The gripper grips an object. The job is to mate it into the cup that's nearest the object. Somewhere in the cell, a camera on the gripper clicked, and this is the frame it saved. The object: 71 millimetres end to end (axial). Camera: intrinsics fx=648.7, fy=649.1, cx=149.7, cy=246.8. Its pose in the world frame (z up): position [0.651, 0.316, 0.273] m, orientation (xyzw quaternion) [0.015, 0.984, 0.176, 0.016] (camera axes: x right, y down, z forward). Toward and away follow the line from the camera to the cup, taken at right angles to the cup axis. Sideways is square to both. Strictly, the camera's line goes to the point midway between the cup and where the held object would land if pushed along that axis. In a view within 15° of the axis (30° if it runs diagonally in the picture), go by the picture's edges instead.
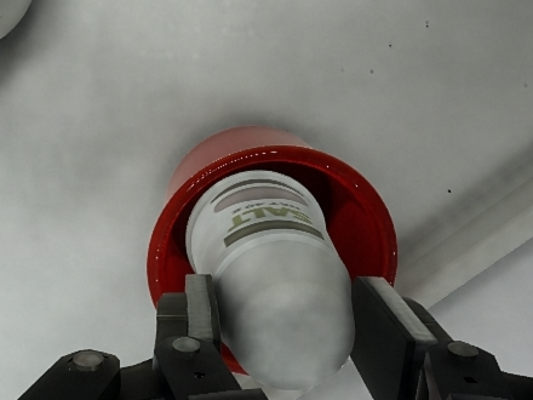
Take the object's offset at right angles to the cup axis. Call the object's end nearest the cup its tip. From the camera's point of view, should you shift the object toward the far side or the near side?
The far side
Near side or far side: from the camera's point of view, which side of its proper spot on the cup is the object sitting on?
Near side
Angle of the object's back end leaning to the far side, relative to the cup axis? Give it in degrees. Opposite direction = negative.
1
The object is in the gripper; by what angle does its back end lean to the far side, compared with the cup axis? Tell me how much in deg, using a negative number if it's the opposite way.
1
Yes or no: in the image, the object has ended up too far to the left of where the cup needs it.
Yes
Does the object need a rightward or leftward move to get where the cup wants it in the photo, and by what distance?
Rightward, 1.4 mm
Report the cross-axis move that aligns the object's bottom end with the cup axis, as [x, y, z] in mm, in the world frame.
[-8.8, 19.5, 0.0]
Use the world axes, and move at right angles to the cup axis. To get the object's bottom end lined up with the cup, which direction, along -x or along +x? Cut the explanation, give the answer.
-x
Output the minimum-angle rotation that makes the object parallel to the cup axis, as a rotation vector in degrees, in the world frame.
[1, 1, 0]
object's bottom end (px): (254,237)
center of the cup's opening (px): (271,268)
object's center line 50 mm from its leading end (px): (280,304)
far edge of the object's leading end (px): (277,295)
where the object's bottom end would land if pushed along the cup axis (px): (247,218)
